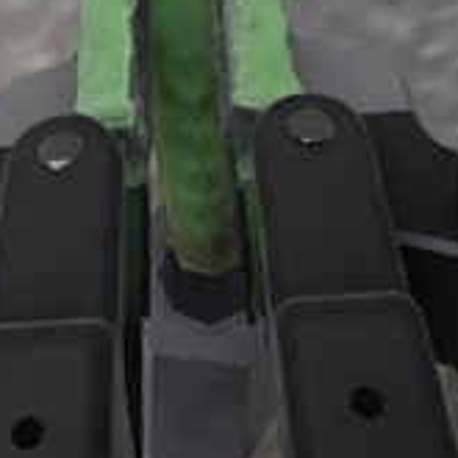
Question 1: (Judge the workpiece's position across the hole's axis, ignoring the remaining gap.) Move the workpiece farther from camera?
No
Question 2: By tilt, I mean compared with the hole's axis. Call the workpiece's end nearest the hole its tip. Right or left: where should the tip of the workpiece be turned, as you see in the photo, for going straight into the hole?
left
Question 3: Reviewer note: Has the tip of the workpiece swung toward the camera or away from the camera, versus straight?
The tip has swung 10° toward the camera.
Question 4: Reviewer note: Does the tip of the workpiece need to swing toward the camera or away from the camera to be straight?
The tip needs to swing 10° away from the camera.
